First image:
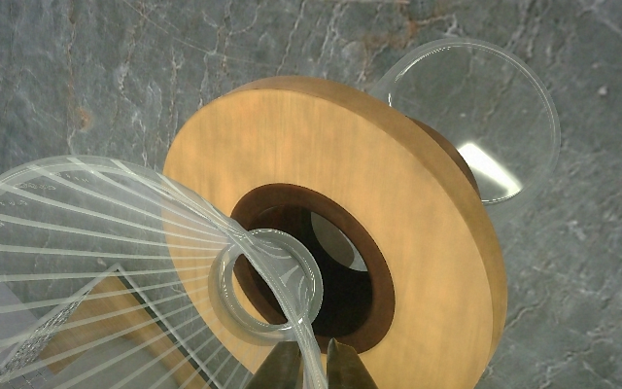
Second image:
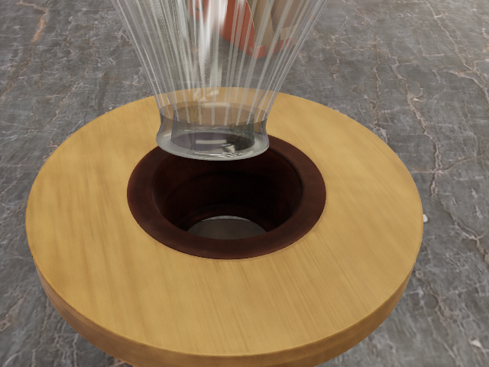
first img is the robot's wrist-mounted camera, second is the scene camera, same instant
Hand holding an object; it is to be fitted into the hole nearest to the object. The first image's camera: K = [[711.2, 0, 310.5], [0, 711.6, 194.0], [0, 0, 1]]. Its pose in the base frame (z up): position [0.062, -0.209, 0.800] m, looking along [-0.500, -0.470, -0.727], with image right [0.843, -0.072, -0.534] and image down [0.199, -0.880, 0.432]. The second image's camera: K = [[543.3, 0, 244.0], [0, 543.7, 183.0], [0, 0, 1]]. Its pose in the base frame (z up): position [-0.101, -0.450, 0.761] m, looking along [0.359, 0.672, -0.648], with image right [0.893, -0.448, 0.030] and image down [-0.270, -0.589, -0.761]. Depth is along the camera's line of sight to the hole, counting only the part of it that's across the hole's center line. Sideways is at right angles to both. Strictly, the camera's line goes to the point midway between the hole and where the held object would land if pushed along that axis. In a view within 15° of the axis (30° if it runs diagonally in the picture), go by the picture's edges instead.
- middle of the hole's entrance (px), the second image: (227, 184)
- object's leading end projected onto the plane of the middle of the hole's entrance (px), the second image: (213, 179)
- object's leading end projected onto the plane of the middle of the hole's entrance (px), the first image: (296, 260)
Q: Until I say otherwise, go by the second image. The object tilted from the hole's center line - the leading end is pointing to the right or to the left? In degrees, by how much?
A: 2 degrees left
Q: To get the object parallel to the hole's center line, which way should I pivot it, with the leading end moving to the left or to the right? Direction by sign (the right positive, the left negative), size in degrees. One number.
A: 2
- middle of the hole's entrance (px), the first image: (305, 273)
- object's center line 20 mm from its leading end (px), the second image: (215, 77)
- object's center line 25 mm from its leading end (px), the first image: (231, 310)
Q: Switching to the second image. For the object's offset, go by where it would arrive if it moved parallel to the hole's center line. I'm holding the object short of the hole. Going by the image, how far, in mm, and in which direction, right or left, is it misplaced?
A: 4.4 mm, left
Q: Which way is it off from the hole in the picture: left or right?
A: Left
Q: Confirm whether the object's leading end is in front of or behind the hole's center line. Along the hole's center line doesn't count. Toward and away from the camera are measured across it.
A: behind
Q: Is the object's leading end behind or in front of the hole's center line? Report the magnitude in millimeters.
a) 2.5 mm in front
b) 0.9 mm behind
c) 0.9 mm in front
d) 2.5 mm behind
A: d
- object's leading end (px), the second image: (212, 144)
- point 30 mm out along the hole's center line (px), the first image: (247, 328)
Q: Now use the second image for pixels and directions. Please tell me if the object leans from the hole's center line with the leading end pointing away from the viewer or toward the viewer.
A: toward
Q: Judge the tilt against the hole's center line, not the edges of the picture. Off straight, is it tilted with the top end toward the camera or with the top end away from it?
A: Top away
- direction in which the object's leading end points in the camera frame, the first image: [0.37, -0.18, 0.91]
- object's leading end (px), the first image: (271, 282)
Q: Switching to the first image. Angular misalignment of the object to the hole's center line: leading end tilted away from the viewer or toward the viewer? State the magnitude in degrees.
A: 20 degrees away
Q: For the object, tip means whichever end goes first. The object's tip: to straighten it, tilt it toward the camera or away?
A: Toward, by 20°.
